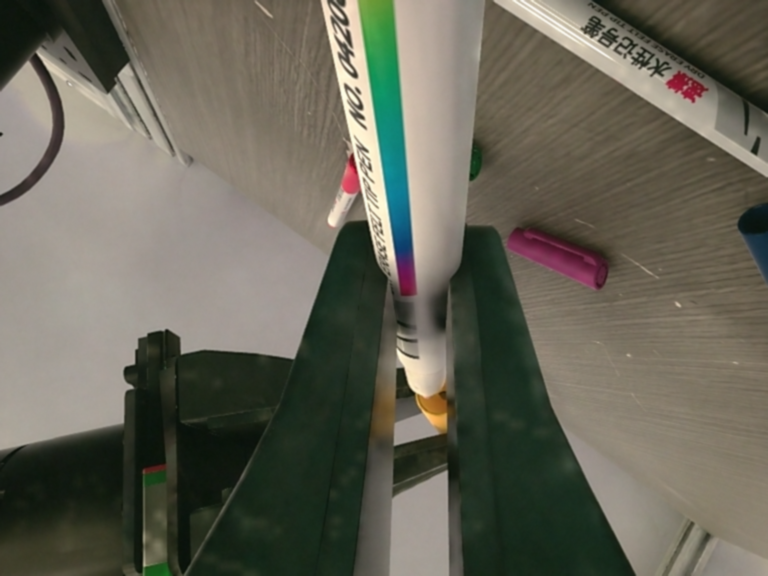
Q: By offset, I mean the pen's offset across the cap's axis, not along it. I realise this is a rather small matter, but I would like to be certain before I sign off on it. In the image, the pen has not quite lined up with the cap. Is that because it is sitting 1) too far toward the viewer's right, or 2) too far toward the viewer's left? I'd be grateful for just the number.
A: 2
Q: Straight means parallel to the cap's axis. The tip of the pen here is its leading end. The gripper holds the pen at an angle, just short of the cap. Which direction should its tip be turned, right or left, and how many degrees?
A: Right, 7.5 degrees
